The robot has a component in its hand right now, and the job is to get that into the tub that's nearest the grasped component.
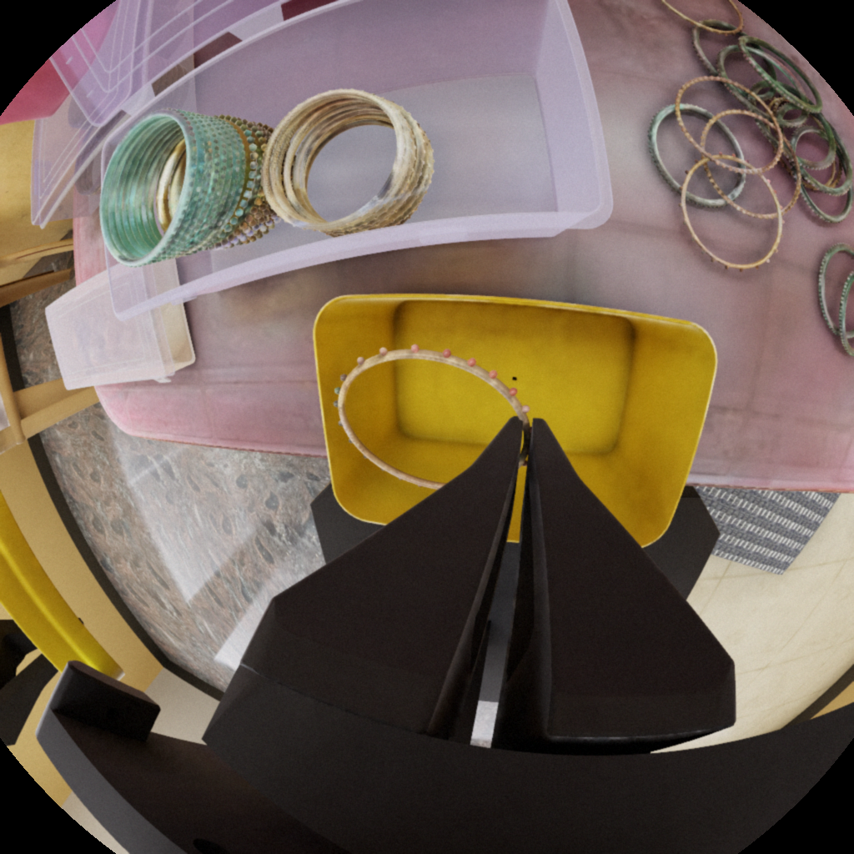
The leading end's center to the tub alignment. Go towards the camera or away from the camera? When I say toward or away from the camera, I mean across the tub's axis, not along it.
Away

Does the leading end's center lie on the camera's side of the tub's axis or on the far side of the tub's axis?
Camera's side

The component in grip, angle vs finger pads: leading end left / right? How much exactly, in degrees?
0 degrees

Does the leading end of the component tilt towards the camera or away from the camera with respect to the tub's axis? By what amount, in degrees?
24 degrees towards

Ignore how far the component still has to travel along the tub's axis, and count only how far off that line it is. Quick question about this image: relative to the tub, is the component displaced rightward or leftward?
It's displaced leftward.

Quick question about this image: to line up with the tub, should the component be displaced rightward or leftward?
It should be displaced rightward.

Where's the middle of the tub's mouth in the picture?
(510, 436)

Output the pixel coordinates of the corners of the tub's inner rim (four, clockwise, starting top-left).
(315, 300), (719, 331), (655, 548), (338, 513)

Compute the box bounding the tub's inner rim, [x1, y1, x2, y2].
[315, 300, 719, 548]

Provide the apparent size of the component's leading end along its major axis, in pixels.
206

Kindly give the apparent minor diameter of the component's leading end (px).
136

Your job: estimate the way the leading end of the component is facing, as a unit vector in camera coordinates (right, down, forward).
[0.25, -0.72, 0.64]

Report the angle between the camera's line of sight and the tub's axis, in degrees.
25

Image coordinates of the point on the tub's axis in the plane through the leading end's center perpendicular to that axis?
(509, 453)

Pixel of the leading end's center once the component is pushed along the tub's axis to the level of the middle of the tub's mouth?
(439, 414)

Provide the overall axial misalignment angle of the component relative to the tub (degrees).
24
